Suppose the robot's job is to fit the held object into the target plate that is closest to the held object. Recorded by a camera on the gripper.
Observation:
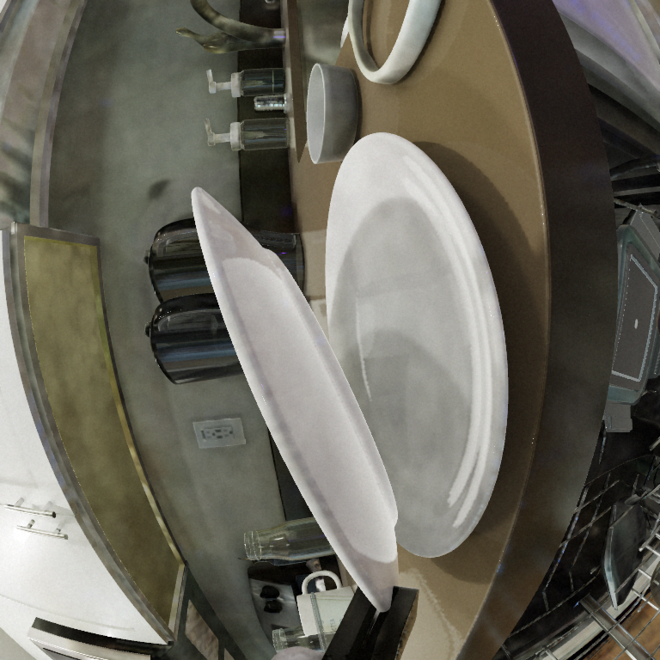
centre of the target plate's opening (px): (365, 350)
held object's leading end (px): (325, 389)
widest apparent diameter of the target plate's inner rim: 411 px
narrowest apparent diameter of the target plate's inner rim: 152 px
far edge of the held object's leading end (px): (313, 384)
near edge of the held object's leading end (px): (358, 400)
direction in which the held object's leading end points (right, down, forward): [0.90, -0.39, 0.18]
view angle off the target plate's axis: 74 degrees
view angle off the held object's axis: 85 degrees
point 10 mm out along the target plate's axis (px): (345, 353)
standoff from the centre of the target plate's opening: 22.9 mm
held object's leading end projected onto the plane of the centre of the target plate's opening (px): (372, 381)
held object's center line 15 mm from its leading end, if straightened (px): (293, 393)

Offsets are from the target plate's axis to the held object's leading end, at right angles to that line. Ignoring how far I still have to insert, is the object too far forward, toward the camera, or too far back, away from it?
It's too far forward.

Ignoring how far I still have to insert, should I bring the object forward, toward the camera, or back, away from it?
I should bring it back.

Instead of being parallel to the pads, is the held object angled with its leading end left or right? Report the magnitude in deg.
49 degrees right

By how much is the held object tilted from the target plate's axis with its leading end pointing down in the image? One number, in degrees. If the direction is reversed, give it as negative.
-17

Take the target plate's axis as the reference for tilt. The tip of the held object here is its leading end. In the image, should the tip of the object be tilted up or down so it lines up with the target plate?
down
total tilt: 17 degrees
